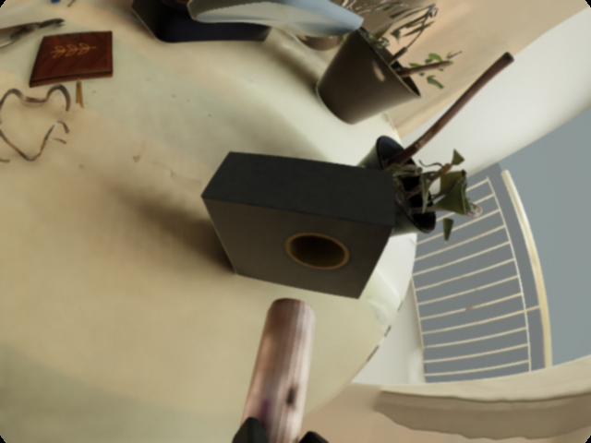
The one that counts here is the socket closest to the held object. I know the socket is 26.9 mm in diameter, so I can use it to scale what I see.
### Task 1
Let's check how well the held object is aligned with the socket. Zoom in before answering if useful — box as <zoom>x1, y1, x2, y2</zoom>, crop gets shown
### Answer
<zoom>180, 123, 500, 443</zoom>
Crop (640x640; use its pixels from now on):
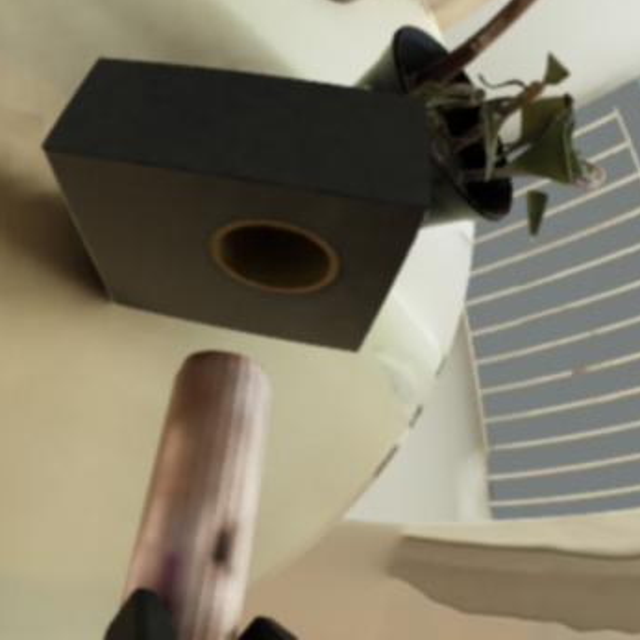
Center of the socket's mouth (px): [273, 259]
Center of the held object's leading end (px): [225, 370]
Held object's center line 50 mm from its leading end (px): [188, 574]
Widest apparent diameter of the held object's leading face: 87 px
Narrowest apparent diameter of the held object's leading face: 37 px
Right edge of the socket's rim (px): [330, 272]
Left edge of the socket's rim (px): [216, 246]
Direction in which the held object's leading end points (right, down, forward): [0.15, -0.69, 0.71]
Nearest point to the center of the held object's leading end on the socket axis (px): [253, 349]
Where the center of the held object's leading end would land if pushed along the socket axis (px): [245, 290]
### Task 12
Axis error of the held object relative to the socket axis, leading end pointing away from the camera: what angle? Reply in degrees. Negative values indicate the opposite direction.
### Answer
8
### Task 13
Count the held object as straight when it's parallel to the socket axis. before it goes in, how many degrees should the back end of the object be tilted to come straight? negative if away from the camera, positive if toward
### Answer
-8°
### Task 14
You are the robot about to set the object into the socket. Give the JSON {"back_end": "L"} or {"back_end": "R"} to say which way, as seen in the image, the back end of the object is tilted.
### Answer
{"back_end": "R"}
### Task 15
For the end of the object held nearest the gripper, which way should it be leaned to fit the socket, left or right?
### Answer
left
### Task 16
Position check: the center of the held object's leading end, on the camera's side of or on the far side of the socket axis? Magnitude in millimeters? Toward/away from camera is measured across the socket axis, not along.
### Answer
Far side, 18.6 mm
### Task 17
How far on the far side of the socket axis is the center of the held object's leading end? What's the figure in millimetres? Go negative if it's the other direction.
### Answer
18.6
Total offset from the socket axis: 19.2 mm
